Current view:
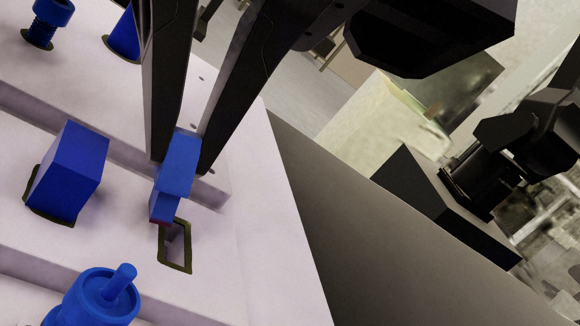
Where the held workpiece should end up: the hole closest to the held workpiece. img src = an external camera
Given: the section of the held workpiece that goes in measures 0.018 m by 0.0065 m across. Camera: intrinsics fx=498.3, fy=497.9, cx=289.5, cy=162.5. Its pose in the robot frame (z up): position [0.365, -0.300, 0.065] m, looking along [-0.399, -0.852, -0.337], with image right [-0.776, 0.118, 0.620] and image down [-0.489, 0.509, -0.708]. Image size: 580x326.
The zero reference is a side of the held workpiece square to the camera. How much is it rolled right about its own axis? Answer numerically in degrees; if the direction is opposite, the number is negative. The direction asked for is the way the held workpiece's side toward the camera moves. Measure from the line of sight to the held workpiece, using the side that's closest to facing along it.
8
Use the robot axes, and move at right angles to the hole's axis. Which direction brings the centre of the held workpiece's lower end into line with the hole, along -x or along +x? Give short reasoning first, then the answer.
Move right ≈ 8.9 mm, along [-0.95, 0.32, 0.00]
Move to the far side ≈ -0.5 mm, along [-0.32, -0.95, 0.00]
x: 8.9 × -0.95 + -0.5 × -0.32 = -8.3 mm
Answer: -x
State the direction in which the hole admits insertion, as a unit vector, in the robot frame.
[0.00, 0.00, -1.00]
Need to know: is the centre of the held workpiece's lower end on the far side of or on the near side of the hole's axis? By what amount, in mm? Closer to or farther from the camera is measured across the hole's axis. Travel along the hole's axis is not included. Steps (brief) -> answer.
Leading end at (159, 213), hole at (175, 241)
Gap along the axis ≈ 3.9 mm
Pushed straight in, it lands at (152, 222)
Its miss has a component of 1.0 px to the far side
Scale that way ≈ 1.94 px/mm
Offset = 1.0 / 1.94 = 0.5 mm
Answer: 0.5 mm to the far side
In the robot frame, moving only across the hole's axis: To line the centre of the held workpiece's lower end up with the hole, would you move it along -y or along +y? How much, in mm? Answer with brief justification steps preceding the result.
Move right ≈ 8.9 mm, along [-0.95, 0.32, 0.00]
Move to the far side ≈ -0.5 mm, along [-0.32, -0.95, 0.00]
y: 8.9 × 0.32 + -0.5 × -0.95 = 3.3 mm
Answer: 3.3 mm +y
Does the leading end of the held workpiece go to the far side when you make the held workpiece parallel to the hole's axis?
yes
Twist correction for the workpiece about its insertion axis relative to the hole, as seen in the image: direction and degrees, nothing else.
counterclockwise 5°
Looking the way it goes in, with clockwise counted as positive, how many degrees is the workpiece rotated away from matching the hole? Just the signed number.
+5
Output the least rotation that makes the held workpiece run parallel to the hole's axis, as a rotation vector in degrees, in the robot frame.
[-17, -14, 0]
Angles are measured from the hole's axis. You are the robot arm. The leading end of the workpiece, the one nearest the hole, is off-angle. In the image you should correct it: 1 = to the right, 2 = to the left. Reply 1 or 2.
2
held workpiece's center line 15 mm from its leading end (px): (175, 167)
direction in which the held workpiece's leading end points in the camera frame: [-0.36, 0.92, 0.16]
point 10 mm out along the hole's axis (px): (193, 219)
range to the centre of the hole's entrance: 15.7 cm
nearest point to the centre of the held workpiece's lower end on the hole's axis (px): (182, 232)
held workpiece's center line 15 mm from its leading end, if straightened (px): (186, 179)
